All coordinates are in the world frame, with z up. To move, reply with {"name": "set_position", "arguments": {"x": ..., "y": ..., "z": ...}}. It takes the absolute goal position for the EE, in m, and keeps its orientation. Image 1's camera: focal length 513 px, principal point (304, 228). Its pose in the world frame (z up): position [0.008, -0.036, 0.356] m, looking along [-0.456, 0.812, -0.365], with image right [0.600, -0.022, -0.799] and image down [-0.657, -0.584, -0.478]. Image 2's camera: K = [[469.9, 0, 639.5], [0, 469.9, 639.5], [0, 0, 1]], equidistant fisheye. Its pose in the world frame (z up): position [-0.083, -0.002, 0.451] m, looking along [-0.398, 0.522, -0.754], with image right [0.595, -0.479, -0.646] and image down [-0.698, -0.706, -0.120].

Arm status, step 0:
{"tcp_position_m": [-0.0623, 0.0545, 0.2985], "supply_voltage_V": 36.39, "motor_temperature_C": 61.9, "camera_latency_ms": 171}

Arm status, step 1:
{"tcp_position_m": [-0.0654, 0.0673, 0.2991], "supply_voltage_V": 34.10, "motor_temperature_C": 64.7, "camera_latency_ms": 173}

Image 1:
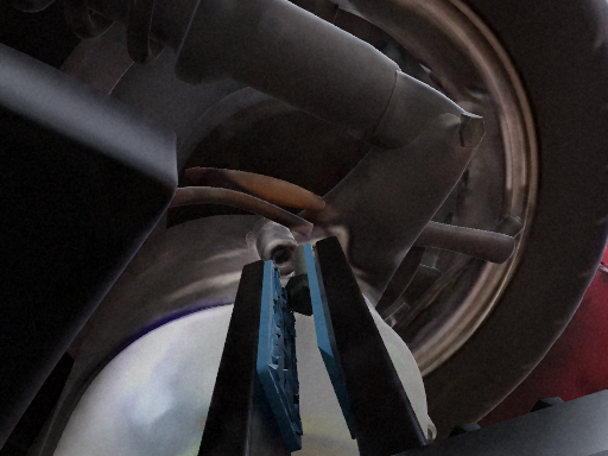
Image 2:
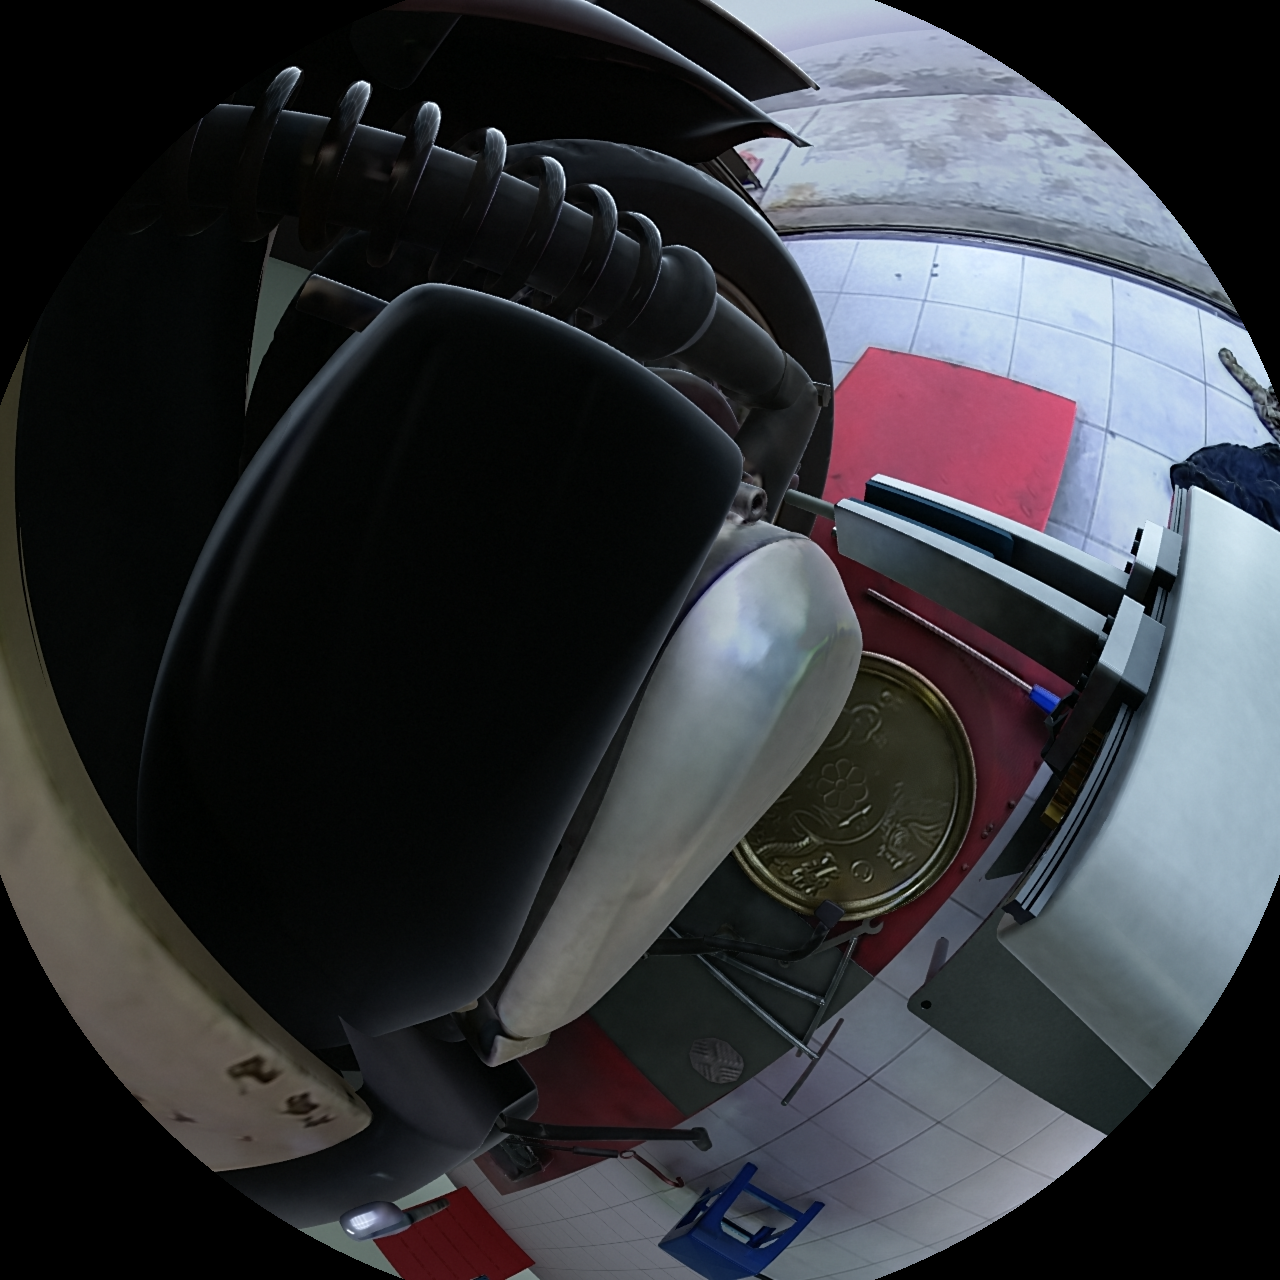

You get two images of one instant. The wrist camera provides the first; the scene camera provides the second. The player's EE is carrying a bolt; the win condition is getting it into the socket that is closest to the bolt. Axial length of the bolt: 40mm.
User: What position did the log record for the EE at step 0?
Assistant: [-0.0623, 0.0545, 0.2985]
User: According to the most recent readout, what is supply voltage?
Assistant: 34.10 V
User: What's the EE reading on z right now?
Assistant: 0.2991 m
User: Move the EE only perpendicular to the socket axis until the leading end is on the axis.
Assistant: {"name": "set_position", "arguments": {"x": -0.0735, "y": 0.0646, "z": 0.2998}}
